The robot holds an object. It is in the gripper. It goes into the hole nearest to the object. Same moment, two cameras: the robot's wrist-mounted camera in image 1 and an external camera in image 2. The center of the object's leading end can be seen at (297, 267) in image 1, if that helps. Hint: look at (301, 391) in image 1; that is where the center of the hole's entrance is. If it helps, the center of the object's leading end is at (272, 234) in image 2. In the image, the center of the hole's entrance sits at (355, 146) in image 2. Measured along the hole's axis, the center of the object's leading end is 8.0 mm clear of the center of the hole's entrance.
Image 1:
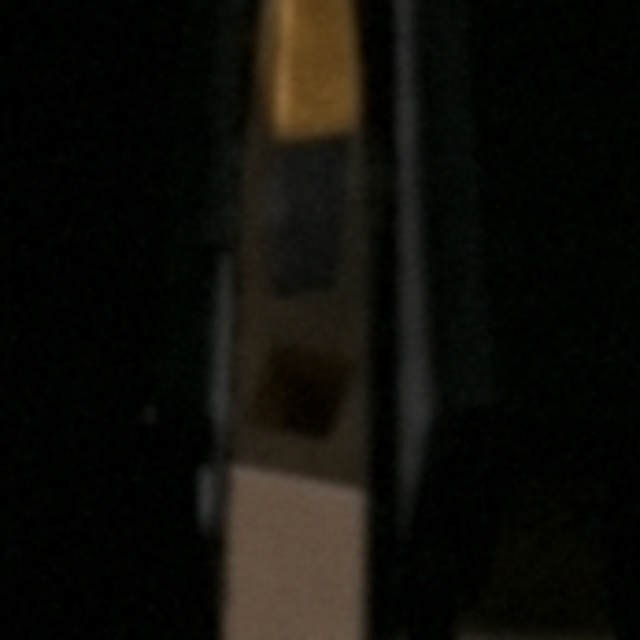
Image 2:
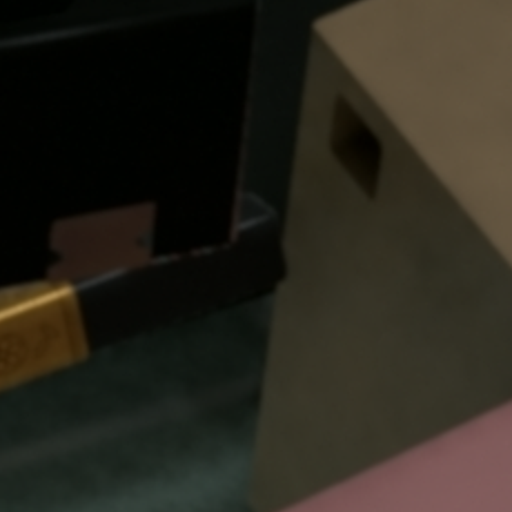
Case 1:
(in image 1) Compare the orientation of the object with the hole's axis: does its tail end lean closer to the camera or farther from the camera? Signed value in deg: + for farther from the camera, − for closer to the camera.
0
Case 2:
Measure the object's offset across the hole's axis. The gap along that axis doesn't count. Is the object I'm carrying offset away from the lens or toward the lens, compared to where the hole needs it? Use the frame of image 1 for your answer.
It's offset away from the lens.
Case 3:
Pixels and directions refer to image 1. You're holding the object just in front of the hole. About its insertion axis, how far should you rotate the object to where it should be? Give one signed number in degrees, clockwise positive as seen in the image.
+29°
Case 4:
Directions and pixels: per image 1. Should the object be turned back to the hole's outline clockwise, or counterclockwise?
clockwise
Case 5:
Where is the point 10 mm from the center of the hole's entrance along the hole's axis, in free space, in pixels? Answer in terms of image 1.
(287, 309)
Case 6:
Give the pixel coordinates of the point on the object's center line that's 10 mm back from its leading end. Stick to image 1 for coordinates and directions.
(302, 176)
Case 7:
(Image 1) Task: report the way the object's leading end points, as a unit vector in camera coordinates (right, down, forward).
[-0.05, 0.70, 0.71]
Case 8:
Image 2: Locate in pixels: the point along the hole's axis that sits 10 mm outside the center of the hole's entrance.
(250, 194)
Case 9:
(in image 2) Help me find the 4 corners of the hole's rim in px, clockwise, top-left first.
(336, 87), (384, 144), (374, 206), (328, 149)
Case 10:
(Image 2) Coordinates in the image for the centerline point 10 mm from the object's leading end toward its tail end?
(159, 276)
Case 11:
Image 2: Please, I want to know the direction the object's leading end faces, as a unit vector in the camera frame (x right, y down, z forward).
[0.89, -0.34, 0.31]
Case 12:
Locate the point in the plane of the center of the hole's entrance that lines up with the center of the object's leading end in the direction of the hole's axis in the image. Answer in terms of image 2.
(356, 196)
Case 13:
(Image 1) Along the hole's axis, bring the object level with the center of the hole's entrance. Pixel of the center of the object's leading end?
(308, 332)
